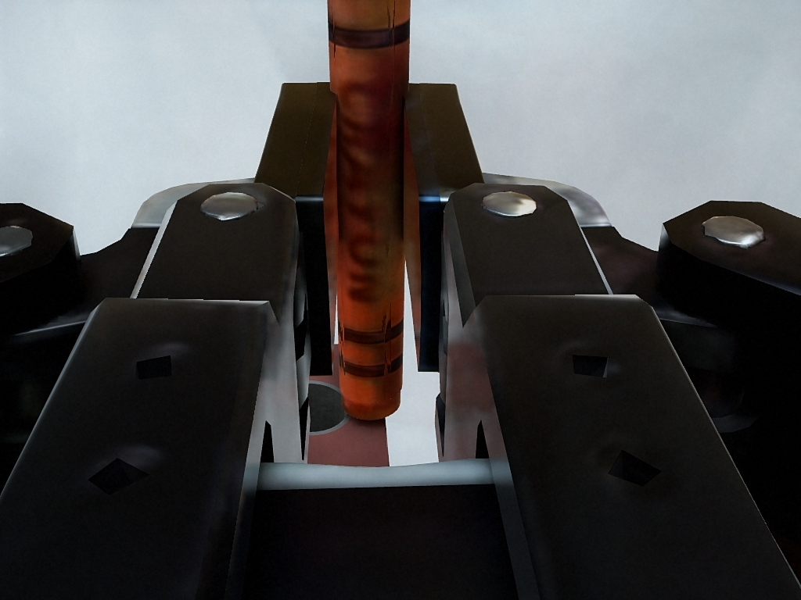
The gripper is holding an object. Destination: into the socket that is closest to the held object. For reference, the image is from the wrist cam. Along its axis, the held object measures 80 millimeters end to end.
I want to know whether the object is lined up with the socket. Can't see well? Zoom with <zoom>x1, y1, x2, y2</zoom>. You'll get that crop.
<zoom>210, 160, 530, 480</zoom>
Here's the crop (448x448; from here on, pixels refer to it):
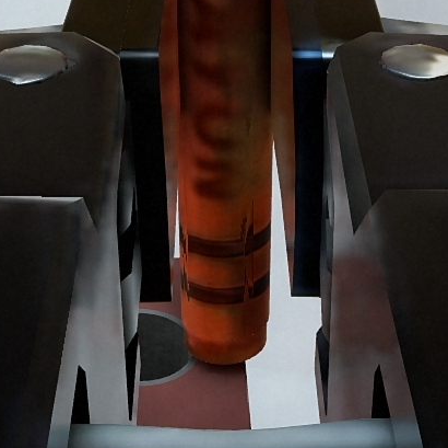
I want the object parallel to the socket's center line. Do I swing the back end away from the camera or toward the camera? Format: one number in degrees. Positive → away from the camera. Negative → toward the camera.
-7
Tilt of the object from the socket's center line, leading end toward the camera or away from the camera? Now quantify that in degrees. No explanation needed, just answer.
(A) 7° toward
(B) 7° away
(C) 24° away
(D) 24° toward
A
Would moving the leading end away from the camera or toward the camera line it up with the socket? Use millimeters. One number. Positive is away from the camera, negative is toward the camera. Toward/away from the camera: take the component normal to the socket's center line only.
-0.1
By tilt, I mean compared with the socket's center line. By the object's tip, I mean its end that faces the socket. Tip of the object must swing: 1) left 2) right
1
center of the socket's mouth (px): (139, 346)
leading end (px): (225, 344)
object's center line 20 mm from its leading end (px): (224, 205)
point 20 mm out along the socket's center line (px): (142, 223)
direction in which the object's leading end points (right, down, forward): [-0.01, 0.81, 0.58]
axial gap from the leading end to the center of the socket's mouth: 1.0 mm
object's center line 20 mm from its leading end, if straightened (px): (236, 220)
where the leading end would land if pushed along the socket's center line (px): (225, 349)
